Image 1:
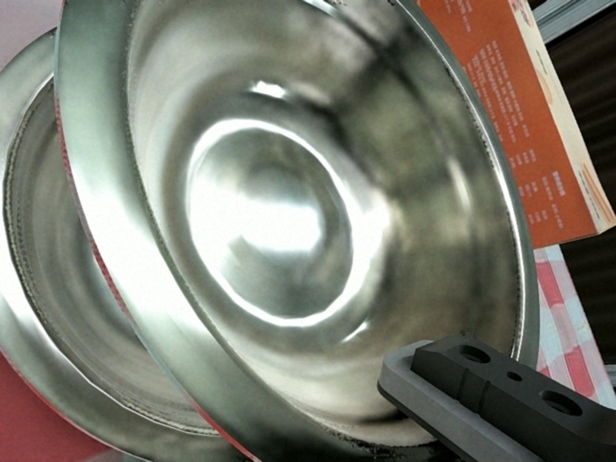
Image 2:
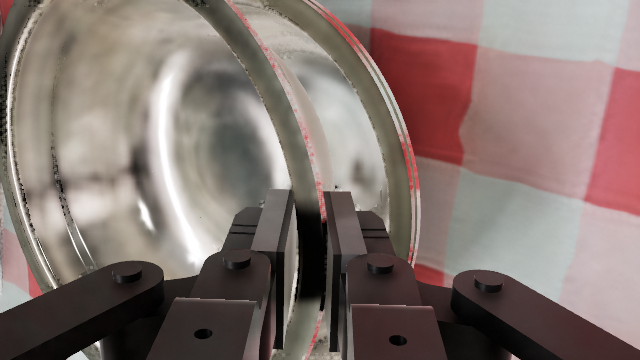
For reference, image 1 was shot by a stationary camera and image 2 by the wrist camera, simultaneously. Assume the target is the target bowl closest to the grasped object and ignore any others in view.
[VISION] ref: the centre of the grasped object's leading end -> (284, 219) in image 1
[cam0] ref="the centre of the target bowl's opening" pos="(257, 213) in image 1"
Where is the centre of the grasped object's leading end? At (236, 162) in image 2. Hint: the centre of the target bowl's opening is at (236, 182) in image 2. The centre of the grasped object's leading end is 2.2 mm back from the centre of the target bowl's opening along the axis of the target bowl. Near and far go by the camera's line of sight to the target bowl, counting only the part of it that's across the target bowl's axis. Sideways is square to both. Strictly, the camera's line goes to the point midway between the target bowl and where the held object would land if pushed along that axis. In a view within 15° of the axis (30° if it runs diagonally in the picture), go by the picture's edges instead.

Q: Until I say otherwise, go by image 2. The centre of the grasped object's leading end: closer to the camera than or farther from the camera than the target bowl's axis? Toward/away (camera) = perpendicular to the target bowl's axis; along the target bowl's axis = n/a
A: Closer

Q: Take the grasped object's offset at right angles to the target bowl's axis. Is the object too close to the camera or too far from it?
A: Too close

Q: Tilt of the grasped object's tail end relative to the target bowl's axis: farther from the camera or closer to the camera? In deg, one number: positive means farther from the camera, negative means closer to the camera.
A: -0.2

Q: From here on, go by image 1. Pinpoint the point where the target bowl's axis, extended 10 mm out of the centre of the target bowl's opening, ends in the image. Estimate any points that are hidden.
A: (276, 202)

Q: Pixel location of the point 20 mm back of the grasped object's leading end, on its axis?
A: (328, 196)

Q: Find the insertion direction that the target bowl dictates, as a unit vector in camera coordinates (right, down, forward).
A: [-0.63, 0.29, 0.72]

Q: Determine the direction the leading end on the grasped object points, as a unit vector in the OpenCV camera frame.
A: [-0.63, 0.29, 0.72]

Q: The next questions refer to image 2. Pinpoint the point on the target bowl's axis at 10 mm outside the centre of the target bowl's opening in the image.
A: (214, 190)

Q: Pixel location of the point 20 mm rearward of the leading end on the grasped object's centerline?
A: (190, 177)

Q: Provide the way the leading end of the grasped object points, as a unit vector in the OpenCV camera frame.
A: [0.59, -0.24, 0.77]

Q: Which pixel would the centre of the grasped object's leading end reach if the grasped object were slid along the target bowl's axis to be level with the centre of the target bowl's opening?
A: (241, 160)

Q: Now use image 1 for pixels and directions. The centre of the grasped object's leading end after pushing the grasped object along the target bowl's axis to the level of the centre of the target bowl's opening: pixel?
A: (280, 221)

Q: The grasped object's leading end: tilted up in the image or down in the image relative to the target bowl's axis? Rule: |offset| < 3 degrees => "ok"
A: ok
